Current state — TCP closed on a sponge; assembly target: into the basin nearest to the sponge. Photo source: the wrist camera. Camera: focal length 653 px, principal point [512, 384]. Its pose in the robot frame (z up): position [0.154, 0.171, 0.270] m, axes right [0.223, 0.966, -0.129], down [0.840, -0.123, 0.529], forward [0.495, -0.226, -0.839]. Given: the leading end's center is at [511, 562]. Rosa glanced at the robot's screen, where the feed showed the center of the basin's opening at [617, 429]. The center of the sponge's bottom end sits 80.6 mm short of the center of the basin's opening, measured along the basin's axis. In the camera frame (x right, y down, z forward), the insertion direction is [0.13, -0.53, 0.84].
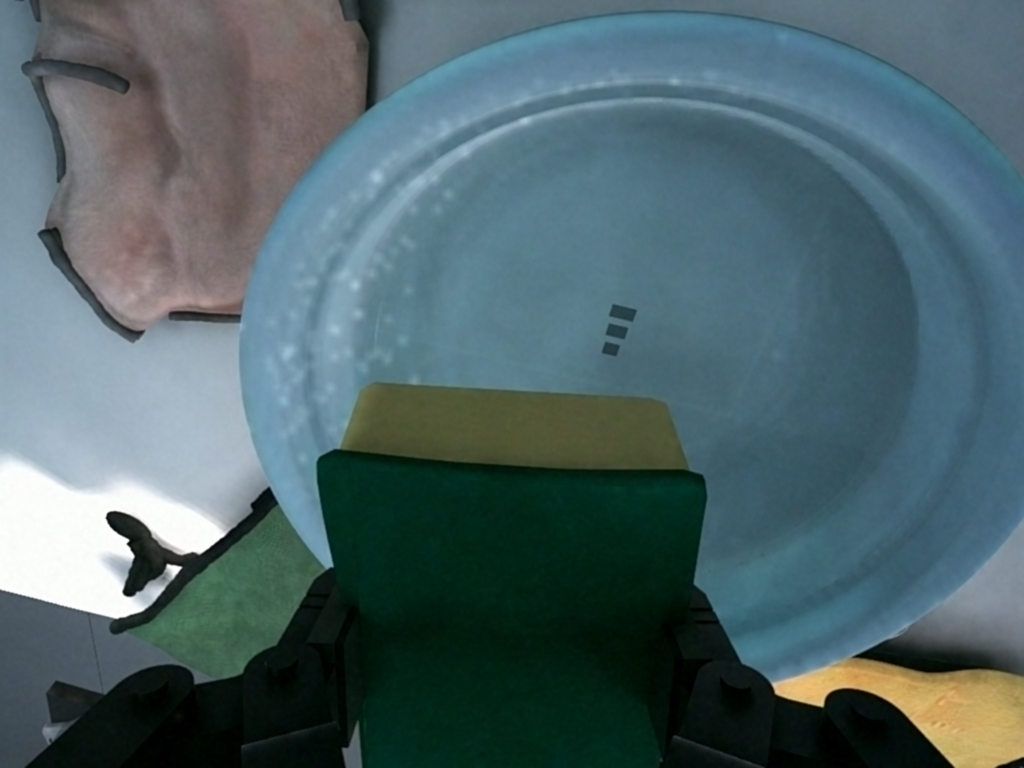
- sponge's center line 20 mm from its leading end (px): [507, 628]
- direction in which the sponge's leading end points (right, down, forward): [0.04, -0.46, 0.89]
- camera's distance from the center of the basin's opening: 23.3 cm
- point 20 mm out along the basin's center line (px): [618, 465]
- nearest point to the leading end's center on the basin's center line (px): [619, 620]
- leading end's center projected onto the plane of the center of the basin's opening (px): [541, 384]
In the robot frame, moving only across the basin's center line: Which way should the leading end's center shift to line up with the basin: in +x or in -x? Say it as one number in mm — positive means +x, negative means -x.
+22.4
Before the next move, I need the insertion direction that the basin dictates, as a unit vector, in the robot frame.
[0.00, 0.00, -1.00]
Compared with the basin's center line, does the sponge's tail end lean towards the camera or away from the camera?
towards
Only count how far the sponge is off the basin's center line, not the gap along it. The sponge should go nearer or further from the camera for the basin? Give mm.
Further, 16.6 mm.
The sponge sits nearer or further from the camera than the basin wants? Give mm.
Nearer, 16.6 mm.
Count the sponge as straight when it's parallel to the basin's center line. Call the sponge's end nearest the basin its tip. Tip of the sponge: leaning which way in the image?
Left
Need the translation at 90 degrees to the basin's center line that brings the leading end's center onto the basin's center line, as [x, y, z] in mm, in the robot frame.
[22.4, 22.7, 0.0]
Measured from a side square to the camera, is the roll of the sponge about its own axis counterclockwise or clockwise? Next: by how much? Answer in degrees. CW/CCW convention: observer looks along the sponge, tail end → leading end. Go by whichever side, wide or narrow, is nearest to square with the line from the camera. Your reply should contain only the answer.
1 deg counterclockwise
